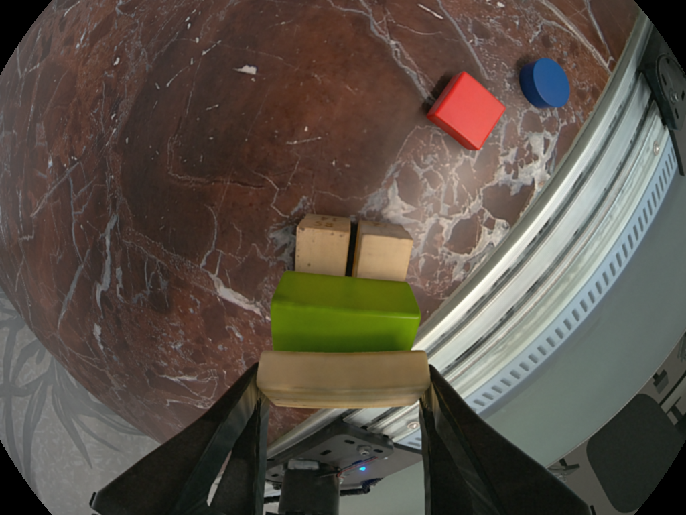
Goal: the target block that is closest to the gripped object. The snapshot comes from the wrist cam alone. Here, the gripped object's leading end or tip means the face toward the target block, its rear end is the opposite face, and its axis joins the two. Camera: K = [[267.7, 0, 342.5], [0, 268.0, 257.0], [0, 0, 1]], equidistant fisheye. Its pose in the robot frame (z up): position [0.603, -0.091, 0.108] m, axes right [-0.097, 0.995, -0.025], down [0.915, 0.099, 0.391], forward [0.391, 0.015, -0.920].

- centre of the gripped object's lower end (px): [343, 366]
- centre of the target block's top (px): [343, 339]
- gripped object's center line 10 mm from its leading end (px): [343, 390]
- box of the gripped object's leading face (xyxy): [260, 348, 426, 376]
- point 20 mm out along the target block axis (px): [341, 376]
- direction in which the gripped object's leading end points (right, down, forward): [0.01, -0.70, 0.71]
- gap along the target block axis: 9.0 mm
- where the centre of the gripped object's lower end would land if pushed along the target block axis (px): [344, 351]
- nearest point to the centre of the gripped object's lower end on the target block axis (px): [342, 354]
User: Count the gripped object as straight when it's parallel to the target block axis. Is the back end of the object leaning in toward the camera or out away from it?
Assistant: away
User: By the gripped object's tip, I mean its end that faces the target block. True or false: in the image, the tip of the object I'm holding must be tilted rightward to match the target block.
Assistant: True
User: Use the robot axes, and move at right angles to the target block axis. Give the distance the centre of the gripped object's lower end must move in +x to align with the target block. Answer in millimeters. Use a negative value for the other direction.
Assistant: -6.5
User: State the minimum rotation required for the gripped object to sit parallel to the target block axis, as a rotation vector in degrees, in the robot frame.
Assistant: [3, -21, 0]
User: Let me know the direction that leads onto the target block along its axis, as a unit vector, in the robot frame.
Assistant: [0.00, 0.00, -1.00]
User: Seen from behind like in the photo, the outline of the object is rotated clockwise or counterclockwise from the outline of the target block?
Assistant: counterclockwise
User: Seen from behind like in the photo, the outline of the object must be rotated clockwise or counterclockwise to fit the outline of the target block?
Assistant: clockwise
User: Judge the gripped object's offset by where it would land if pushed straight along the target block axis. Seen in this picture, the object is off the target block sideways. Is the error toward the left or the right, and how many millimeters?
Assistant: Toward the right, 0.7 mm
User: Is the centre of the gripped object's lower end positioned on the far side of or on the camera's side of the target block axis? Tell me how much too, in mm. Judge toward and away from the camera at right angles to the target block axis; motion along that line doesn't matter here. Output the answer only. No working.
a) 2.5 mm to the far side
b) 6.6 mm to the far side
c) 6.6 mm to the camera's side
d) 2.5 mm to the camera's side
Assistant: b
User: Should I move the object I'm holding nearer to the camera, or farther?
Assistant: I should move it nearer.
